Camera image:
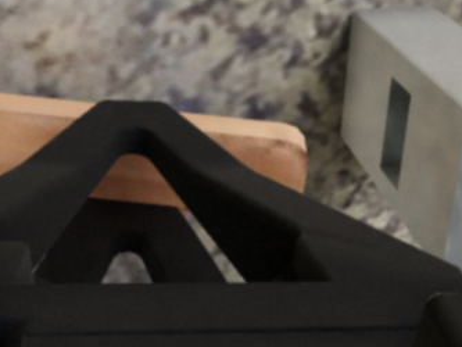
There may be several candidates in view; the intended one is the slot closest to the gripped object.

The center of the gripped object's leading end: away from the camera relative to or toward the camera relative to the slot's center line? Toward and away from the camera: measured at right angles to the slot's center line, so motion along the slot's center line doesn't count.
toward

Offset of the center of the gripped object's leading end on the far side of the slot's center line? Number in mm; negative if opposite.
-3

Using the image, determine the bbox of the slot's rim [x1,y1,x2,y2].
[380, 76, 411, 191]

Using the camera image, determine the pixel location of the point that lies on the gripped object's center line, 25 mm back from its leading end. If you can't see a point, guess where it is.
(180, 163)

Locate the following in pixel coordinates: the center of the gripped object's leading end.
(302, 176)

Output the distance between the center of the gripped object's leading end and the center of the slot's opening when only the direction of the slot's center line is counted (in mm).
23

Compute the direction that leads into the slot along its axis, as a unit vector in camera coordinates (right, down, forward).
[0.99, -0.06, 0.16]

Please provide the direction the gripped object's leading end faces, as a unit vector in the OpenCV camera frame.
[0.99, 0.10, -0.02]

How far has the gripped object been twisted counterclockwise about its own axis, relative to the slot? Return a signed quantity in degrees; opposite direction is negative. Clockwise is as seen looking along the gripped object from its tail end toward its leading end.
-3

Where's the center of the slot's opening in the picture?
(394, 133)

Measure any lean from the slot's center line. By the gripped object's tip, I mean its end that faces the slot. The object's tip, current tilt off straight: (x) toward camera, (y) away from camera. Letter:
x

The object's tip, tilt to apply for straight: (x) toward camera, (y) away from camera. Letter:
y

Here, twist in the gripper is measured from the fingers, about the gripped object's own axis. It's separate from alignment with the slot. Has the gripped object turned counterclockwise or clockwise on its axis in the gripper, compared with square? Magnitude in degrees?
1 deg clockwise

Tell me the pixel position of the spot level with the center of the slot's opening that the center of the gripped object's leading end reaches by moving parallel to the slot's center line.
(405, 165)
